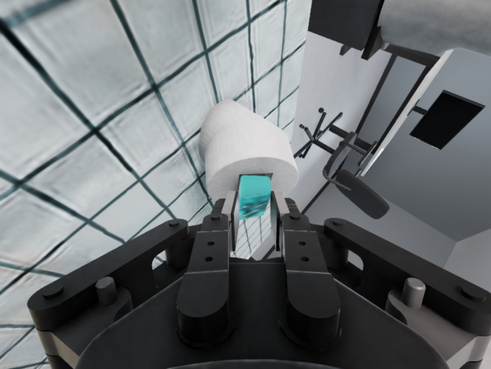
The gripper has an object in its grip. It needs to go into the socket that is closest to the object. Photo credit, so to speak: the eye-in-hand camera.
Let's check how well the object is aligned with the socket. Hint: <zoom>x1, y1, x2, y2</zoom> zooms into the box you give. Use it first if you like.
<zoom>200, 130, 300, 230</zoom>
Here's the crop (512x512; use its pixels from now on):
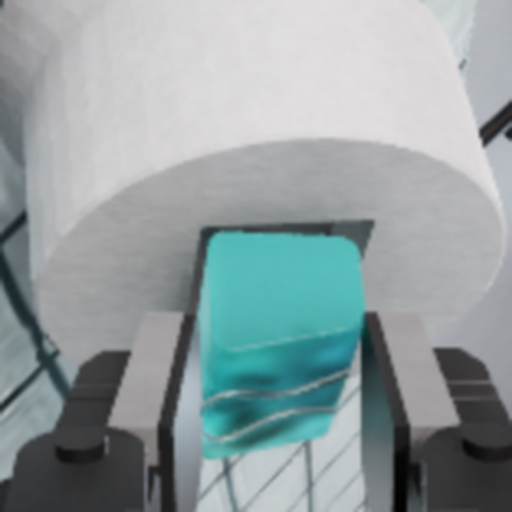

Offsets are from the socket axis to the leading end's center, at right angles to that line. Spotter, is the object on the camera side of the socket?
Yes

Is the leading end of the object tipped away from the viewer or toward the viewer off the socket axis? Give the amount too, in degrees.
4.2 deg away

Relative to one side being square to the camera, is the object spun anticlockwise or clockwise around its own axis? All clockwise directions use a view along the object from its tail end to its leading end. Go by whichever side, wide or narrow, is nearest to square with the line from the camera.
Clockwise

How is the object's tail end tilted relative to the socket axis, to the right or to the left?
Left

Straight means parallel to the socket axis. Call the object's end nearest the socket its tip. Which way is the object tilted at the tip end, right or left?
Right

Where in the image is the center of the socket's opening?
(272, 289)

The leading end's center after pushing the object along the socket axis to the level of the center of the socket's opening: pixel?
(267, 283)

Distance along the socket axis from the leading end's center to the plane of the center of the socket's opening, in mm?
1.8 mm

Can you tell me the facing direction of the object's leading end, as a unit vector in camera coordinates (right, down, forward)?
[-0.04, -0.80, 0.60]

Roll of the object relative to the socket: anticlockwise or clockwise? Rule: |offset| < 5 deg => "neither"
neither

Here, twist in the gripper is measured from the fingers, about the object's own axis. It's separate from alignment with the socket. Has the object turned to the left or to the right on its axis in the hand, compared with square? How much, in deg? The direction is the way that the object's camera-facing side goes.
8.1 deg right
